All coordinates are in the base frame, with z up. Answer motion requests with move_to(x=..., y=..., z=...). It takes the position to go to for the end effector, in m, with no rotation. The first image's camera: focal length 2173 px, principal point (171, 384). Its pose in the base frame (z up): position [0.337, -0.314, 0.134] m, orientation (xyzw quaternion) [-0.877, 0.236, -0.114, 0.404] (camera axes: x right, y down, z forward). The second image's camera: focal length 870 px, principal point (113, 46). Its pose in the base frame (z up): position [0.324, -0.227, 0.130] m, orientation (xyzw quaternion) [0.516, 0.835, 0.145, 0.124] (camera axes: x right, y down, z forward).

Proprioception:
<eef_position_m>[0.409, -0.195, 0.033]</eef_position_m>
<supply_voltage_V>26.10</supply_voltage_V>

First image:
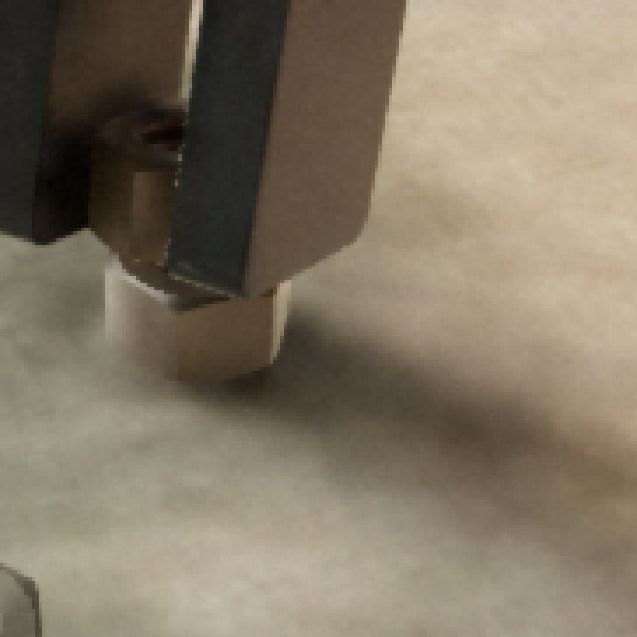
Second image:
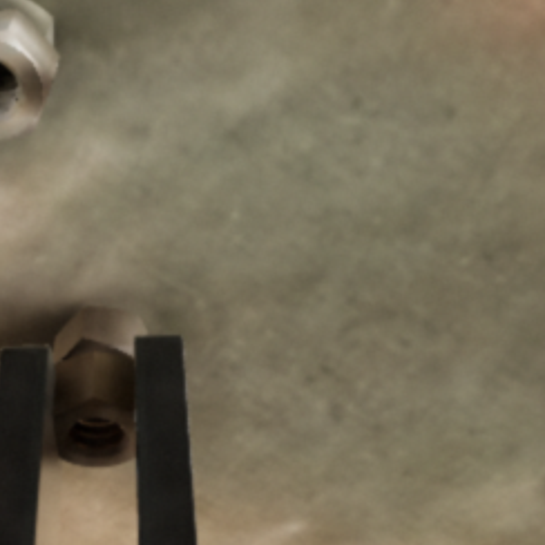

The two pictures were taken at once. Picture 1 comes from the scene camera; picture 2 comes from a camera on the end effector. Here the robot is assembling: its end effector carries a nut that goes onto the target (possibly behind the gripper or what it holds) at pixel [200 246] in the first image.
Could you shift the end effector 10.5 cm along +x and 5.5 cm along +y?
move_to(x=0.514, y=-0.140, z=0.033)
